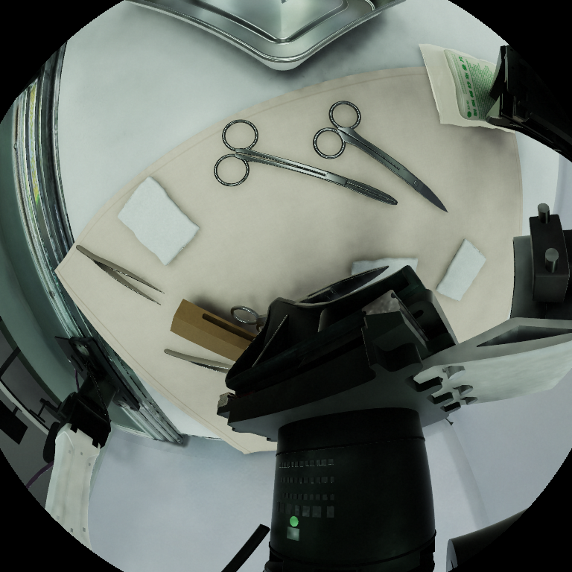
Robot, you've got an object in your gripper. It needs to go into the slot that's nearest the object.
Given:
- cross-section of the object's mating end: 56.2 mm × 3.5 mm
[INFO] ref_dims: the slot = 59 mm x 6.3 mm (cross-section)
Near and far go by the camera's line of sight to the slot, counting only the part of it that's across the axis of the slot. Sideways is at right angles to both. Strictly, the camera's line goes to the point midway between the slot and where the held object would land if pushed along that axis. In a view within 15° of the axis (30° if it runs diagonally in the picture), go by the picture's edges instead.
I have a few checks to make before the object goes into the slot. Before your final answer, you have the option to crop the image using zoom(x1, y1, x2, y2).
zoom(160, 140, 420, 400)
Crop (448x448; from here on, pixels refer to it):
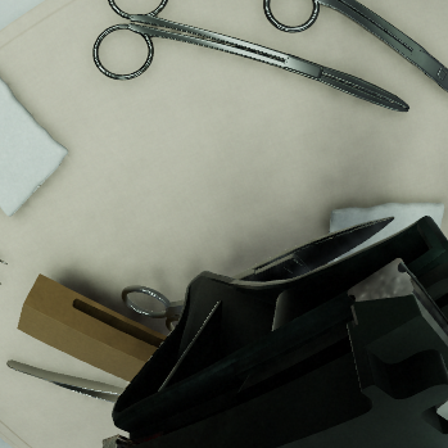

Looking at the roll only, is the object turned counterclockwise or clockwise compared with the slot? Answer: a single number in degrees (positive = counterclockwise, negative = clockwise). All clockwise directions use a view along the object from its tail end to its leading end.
0

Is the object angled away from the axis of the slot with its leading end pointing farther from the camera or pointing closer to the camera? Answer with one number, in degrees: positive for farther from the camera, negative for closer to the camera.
0

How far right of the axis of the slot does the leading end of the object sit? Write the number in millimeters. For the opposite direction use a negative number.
11.0

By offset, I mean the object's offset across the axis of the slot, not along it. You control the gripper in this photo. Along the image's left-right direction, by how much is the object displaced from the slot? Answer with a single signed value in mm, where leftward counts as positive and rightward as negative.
-11.0 mm

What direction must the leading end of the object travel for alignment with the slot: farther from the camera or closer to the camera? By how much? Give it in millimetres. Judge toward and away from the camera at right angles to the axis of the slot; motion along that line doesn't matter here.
closer, 13.5 mm

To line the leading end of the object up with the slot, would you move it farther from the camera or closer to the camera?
closer

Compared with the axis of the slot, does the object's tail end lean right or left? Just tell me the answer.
right

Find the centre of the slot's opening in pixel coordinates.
(122, 326)

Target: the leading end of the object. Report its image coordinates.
(155, 321)

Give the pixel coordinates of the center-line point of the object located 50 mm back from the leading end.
(213, 297)

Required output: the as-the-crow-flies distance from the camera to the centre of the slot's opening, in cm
21.3 cm

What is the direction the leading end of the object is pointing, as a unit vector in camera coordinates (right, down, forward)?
[-0.64, 0.35, 0.68]

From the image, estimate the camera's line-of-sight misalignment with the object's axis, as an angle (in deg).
34 degrees

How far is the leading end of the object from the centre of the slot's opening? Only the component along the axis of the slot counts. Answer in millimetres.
5.7 mm

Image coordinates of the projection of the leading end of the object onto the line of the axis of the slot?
(125, 322)

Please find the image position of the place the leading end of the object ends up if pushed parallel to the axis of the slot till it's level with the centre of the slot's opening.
(151, 325)
